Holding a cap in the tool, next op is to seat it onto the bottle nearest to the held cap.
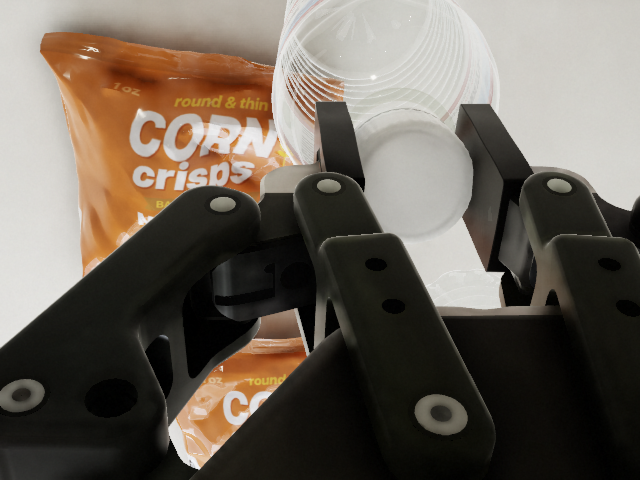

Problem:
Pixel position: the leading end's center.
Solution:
(400, 167)
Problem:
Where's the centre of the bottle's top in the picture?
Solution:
(397, 148)
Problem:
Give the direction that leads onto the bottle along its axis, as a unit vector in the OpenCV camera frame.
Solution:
[-0.01, -0.48, 0.88]
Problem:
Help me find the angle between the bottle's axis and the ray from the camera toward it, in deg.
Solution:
23
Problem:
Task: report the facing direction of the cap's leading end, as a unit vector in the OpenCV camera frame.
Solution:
[-0.06, -0.35, 0.93]
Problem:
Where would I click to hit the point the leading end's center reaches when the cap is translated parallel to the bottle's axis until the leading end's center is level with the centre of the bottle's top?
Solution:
(395, 148)
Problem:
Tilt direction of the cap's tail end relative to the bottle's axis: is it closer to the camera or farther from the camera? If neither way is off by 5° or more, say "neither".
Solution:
closer
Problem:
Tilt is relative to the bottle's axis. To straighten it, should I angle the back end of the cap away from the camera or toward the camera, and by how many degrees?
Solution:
Away from the camera, 7 degrees
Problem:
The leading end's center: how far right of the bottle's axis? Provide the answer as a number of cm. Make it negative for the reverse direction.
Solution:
-0.04
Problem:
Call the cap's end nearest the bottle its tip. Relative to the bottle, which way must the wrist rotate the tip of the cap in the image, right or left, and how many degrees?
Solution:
Right, 5 degrees
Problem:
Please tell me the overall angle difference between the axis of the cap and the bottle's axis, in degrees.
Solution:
9
